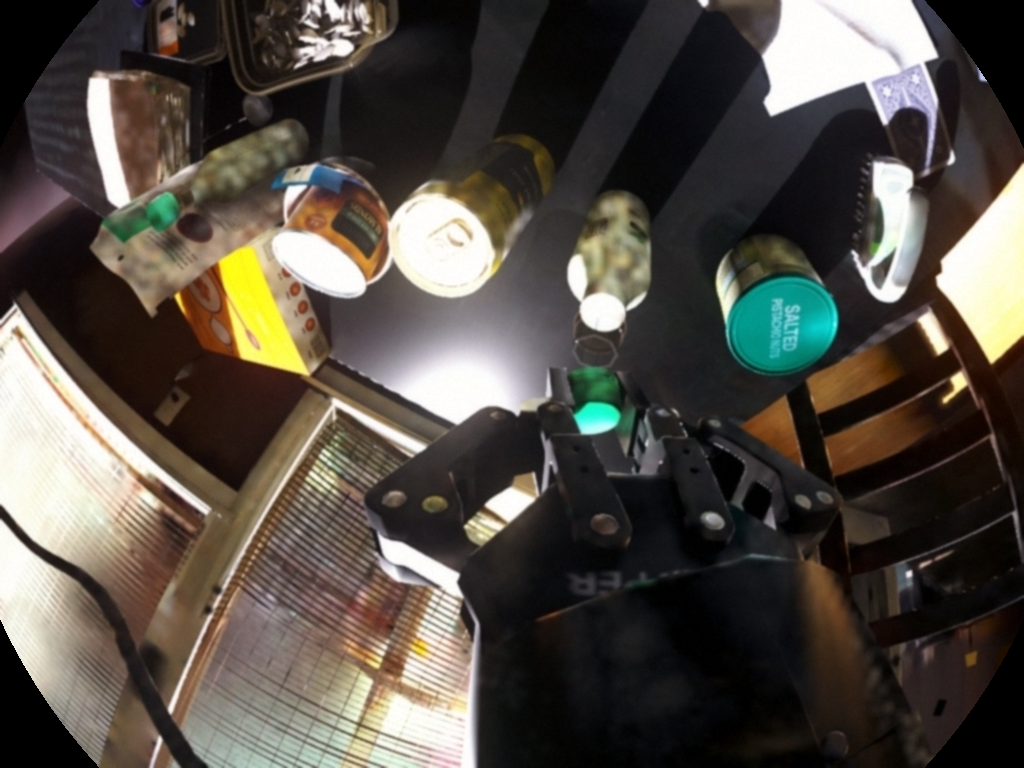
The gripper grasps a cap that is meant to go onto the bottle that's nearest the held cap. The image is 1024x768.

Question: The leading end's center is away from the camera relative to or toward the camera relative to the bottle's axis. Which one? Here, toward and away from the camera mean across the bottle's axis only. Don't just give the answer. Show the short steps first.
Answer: Leading end at (589, 385), bottle at (594, 352)
Gap along the axis ≈ 9.9 mm
Pushed straight on, it lands at (592, 370)
Its miss has a component of 17.5 px away from the camera
Scale that way ≈ 1.63 px/mm
Offset = 17.5 / 1.63 = 10.7 mm
So: away

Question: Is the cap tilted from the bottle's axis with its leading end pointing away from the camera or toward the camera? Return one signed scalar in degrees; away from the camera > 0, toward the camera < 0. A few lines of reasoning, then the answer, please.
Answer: Leading end at (589, 385)
10 mm back along its center line: (591, 404)
If it were straight, that would be at (586, 402)
The difference has a component of 0.9 px away from the camera
At about 1.54 px/mm, that's 0.9 / 1.54 = 0.6 mm
Its tail end leans asin(0.6 / 10) = 3° that way, so its leading end points toward the camera
So: -3

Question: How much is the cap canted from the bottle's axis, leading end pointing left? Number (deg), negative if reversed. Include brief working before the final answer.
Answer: Leading end at (589, 385)
10 mm back along its center line: (591, 404)
If it were straight, that would be at (586, 402)
The difference has a component of 5.4 px right
At about 2.34 px/mm, that's 5.4 / 2.34 = 2.3 mm
Its tail end leans asin(2.3 / 10) = 13° that way, so its leading end points left
So: 13
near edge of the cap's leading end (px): (594, 366)
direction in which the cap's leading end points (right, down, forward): [0.05, -0.78, 0.63]
